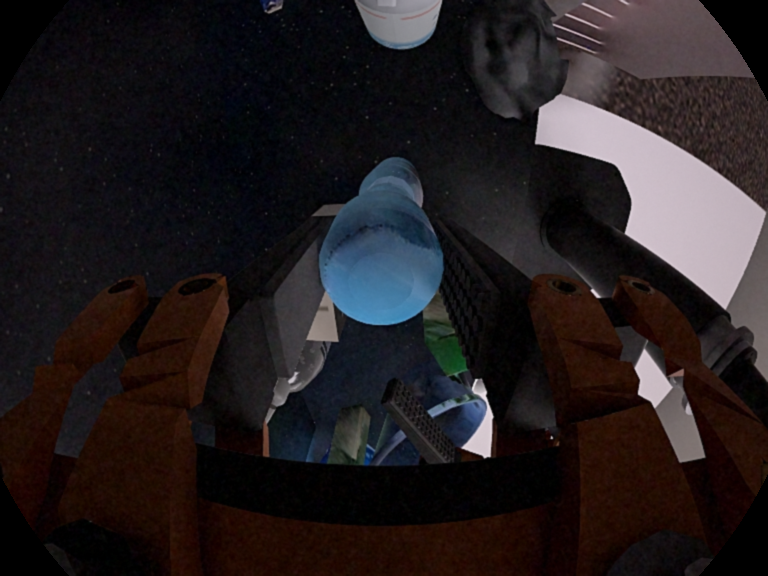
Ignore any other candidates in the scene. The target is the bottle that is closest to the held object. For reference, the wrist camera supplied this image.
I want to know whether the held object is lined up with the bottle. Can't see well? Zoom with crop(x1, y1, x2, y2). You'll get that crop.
crop(300, 140, 490, 330)
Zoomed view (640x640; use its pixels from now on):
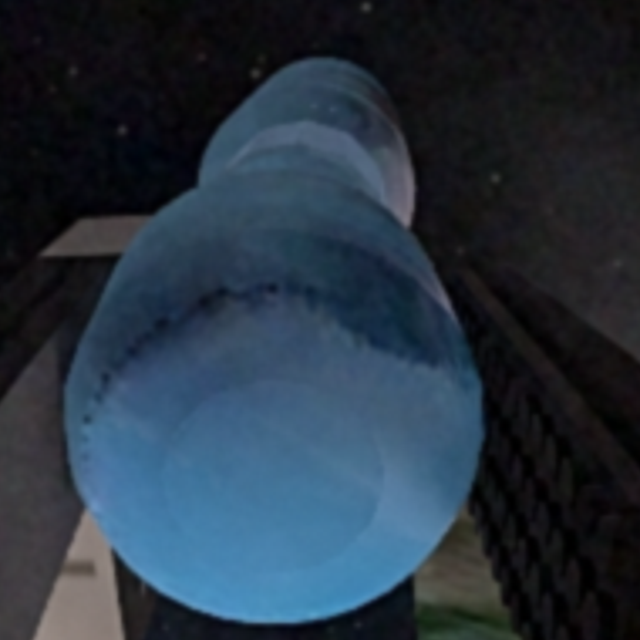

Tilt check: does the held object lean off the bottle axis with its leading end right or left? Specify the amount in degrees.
Left, 5°

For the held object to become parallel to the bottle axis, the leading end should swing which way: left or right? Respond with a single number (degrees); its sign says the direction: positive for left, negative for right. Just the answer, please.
-5

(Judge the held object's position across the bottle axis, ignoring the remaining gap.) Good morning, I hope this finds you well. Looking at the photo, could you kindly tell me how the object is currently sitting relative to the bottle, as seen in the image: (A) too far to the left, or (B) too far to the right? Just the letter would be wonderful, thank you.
B

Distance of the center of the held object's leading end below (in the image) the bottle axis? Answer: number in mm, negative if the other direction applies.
-4

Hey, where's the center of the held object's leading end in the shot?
(274, 339)

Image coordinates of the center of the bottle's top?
(293, 237)

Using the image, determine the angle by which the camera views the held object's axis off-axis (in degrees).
21°

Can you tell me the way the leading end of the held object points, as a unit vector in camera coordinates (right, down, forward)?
[0.00, -0.50, 0.86]

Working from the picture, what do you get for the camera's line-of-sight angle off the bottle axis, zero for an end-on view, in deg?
15°

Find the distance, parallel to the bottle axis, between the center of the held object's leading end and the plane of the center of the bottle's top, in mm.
Hard to tell when looking along the axis: about 48 to 66 mm. A look from the side would help.

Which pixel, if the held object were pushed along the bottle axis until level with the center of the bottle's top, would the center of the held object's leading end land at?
(306, 216)

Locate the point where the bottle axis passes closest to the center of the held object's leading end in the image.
(255, 369)
